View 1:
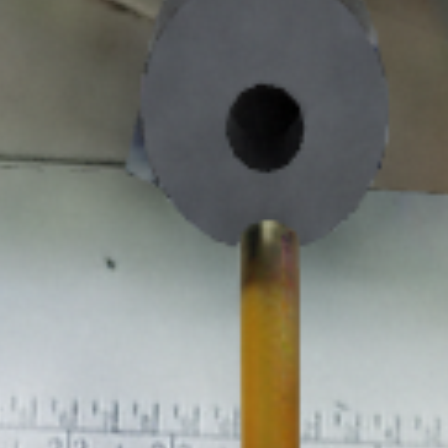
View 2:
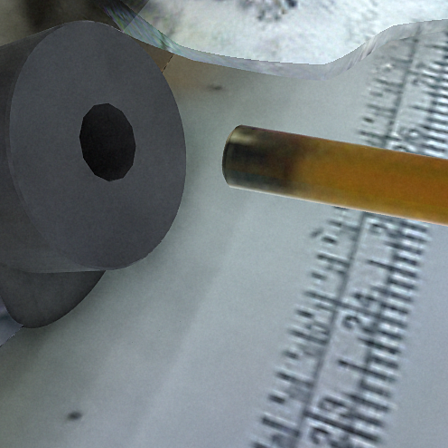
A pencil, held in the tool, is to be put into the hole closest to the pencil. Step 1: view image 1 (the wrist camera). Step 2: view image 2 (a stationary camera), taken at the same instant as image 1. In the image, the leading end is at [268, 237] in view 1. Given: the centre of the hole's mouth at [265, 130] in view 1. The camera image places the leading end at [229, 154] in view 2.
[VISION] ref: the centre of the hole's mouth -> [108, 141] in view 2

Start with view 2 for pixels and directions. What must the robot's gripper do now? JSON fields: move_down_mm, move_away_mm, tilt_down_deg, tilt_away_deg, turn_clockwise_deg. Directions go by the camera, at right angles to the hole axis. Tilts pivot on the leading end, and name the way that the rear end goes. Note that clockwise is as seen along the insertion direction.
{"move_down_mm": -6.5, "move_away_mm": -6.4, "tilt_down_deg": -19, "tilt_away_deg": -17, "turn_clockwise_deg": 0}
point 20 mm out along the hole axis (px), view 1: [266, 177]
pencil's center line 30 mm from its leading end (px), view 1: [269, 381]
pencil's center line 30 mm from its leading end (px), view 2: [396, 183]
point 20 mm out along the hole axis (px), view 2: [186, 126]
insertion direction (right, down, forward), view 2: [-0.76, 0.17, 0.62]
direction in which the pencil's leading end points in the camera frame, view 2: [-0.92, -0.14, 0.36]
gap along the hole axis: 24 mm
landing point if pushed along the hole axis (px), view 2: [135, 169]
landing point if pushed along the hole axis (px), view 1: [267, 178]
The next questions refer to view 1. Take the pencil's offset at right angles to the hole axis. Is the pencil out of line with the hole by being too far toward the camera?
No
